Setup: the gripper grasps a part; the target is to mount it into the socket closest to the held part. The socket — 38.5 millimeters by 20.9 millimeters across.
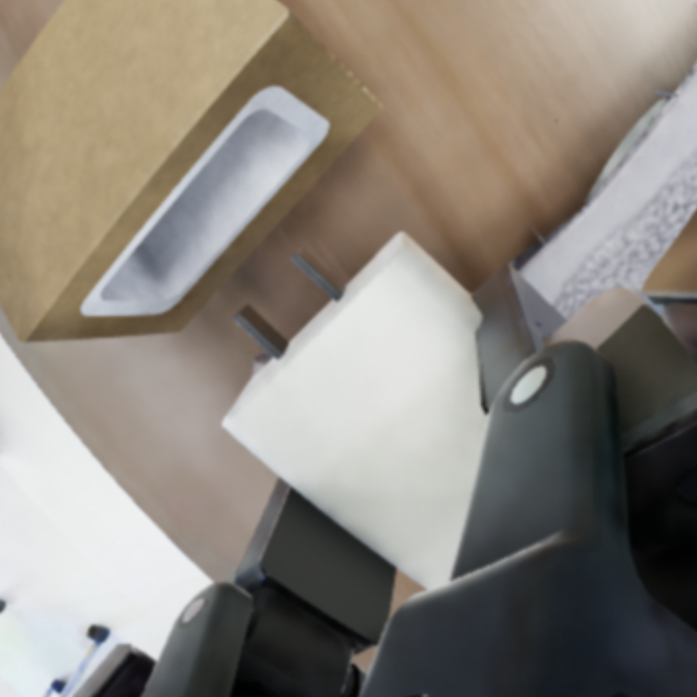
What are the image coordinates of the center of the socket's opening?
(207, 217)

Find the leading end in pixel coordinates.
(268, 282)

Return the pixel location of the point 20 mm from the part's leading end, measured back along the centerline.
(366, 373)

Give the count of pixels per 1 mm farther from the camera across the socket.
3.0

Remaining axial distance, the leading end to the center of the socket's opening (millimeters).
13.7 mm

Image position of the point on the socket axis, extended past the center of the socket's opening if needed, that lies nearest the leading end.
(262, 282)

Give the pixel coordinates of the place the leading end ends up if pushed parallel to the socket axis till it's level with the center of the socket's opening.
(214, 218)

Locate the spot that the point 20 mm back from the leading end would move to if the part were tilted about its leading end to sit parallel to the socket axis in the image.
(359, 384)

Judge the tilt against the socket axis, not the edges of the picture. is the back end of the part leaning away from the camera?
yes

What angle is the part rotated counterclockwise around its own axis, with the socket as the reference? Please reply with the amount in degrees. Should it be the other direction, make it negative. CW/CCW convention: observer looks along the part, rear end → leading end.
-2

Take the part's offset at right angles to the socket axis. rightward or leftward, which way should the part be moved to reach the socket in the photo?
leftward

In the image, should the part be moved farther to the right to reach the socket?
No

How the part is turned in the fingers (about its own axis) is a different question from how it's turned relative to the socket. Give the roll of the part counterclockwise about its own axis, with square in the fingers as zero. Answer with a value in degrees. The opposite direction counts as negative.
-9

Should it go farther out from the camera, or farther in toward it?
Farther in toward the camera, 1.7 mm.

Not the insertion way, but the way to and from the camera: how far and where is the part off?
1.7 mm too far from the camera

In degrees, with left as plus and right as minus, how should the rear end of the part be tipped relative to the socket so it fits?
+6°

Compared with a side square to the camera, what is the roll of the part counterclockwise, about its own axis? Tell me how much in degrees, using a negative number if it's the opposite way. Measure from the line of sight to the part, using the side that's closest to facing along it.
17
